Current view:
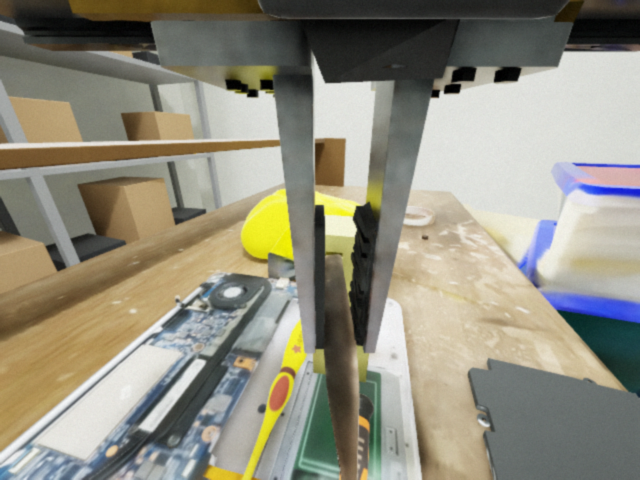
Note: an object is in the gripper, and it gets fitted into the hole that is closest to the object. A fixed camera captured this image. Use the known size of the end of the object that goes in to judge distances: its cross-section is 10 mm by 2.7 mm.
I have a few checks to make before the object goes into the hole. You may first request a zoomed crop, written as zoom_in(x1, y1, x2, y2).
zoom_in(280, 220, 380, 320)
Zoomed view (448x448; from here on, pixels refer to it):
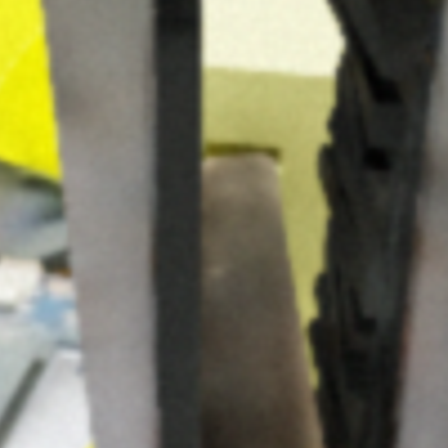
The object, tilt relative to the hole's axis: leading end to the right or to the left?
left
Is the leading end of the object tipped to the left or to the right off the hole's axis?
left
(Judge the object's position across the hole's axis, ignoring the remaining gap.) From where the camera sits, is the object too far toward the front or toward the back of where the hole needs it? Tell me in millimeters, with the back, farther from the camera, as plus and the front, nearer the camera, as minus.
-2 mm
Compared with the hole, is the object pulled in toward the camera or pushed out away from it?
Pulled in
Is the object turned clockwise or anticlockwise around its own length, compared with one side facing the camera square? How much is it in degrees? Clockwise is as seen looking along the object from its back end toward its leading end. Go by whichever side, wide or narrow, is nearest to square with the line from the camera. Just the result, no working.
0°
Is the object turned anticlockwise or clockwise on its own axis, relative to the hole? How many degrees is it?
5° anticlockwise
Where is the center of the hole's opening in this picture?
(237, 157)
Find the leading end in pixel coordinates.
(237, 162)
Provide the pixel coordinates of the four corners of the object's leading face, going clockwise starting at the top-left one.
(201, 157), (271, 152), (272, 167), (203, 172)
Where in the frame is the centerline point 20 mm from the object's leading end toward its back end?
(243, 248)
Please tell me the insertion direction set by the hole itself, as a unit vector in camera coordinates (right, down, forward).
[0.22, -0.38, 0.90]
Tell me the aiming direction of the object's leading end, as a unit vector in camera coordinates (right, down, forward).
[0.01, -0.43, 0.90]
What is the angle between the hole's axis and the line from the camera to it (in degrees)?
28
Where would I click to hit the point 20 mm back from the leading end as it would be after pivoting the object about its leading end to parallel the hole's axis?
(206, 239)
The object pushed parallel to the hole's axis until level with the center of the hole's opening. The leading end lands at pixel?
(242, 147)
